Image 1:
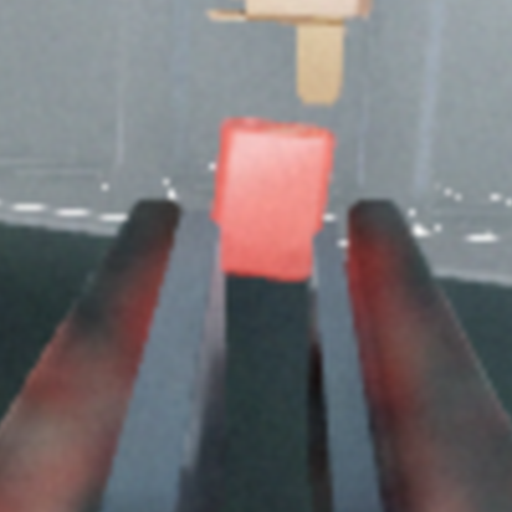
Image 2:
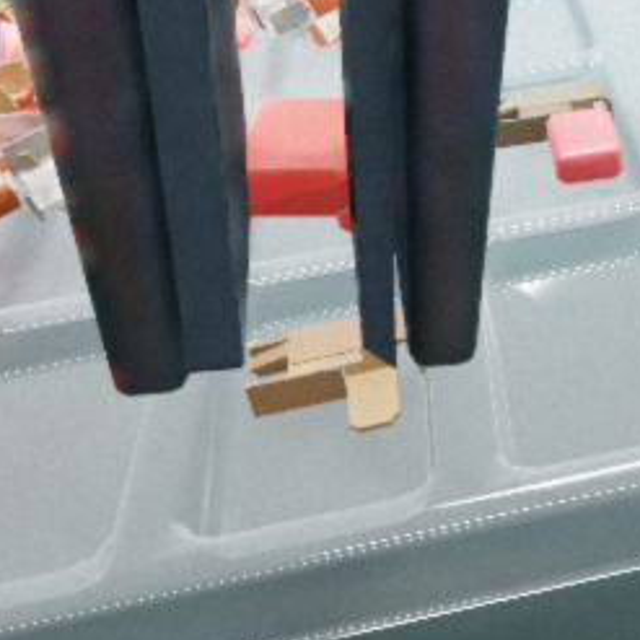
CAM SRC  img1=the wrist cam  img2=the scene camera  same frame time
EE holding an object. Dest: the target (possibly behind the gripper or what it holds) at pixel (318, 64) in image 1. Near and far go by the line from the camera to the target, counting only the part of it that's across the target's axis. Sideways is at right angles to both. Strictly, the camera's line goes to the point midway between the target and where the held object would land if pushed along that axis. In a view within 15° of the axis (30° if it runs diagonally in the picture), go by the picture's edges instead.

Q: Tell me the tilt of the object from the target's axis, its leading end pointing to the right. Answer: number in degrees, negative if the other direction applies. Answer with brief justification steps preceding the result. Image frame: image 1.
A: Leading end at [269, 190]
10 mm back along its center line: [267, 235]
If it were straight, that would be at [241, 230]
The difference has a component of 26.1 px to the right
At about 14.8 px/mm, that's 26.1 / 14.8 = 1.8 mm
Its back end leans asin(1.8 / 10) = 10° that way, so its leading end points to the left
Answer: -10

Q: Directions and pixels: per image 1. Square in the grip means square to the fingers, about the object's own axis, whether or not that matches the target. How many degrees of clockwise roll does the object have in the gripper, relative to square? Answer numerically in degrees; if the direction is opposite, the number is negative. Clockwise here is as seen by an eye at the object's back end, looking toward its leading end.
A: 7

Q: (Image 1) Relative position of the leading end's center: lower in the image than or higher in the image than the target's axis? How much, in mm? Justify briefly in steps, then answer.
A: Leading end at [269, 190], target at [318, 64]
Gap along the axis ≈ 25.1 mm
Pushed straight on, it lands at [317, 122]
Its miss has a component of 58.4 px toward the bottom of the picture
Scale that way ≈ 10.06 px/mm
Offset = 58.4 / 10.06 = 5.8 mm
Answer: 5.8 mm lower

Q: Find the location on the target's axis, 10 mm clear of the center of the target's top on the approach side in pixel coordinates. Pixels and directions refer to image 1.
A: [302, 81]

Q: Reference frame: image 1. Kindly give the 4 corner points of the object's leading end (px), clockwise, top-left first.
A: [225, 112], [332, 125], [312, 264], [209, 252]

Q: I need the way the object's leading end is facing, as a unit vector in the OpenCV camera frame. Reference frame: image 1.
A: [0.05, -0.32, 0.94]

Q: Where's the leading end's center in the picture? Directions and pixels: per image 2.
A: [303, 183]

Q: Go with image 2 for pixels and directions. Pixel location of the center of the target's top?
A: [372, 396]

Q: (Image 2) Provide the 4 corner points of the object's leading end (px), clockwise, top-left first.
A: [257, 148], [364, 149], [352, 223], [234, 222]

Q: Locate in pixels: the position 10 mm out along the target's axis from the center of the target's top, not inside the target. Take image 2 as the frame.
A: [346, 305]

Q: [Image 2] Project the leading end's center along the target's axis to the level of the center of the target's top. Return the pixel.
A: [375, 438]

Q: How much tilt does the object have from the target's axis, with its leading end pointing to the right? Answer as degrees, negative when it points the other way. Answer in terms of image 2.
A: -10

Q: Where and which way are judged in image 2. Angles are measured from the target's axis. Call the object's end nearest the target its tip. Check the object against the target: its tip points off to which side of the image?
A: Left

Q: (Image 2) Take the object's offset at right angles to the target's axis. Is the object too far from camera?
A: No

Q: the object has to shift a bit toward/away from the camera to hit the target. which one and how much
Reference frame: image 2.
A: away, 5.8 mm
